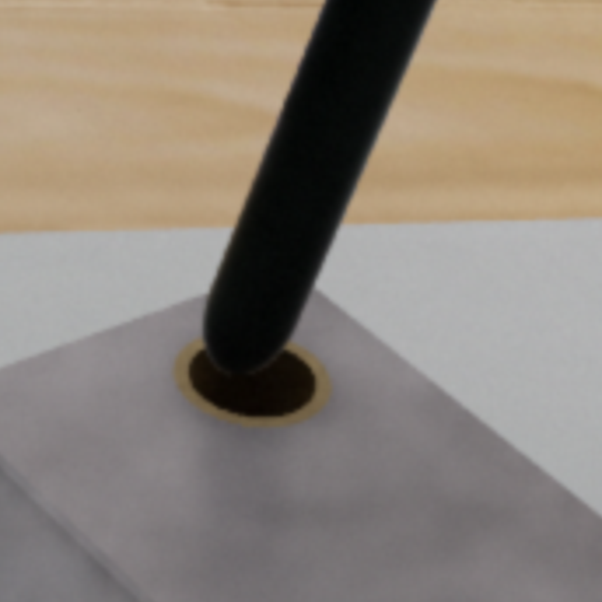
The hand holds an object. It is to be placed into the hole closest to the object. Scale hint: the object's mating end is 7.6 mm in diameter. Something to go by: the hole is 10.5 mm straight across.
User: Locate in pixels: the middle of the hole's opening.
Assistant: (252, 377)

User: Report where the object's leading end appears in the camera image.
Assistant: (228, 368)

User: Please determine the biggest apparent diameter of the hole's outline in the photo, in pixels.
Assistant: 129 px

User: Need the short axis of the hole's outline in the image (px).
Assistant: 77 px

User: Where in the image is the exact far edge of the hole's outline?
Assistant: (258, 340)

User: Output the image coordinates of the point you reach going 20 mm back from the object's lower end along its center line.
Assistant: (311, 167)

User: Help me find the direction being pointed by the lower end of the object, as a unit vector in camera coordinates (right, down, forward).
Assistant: [-0.34, 0.73, 0.59]

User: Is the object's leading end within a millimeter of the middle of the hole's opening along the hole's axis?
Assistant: yes

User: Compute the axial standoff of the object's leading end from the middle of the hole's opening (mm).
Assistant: 0.5 mm

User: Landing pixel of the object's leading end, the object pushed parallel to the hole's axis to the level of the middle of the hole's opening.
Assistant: (227, 373)

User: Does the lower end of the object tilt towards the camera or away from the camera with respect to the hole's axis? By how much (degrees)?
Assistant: towards, 2 deg

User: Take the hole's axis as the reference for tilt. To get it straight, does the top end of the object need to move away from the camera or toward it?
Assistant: Toward

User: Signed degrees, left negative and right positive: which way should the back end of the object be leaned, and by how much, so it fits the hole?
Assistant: -11°

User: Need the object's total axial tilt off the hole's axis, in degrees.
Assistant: 12 deg
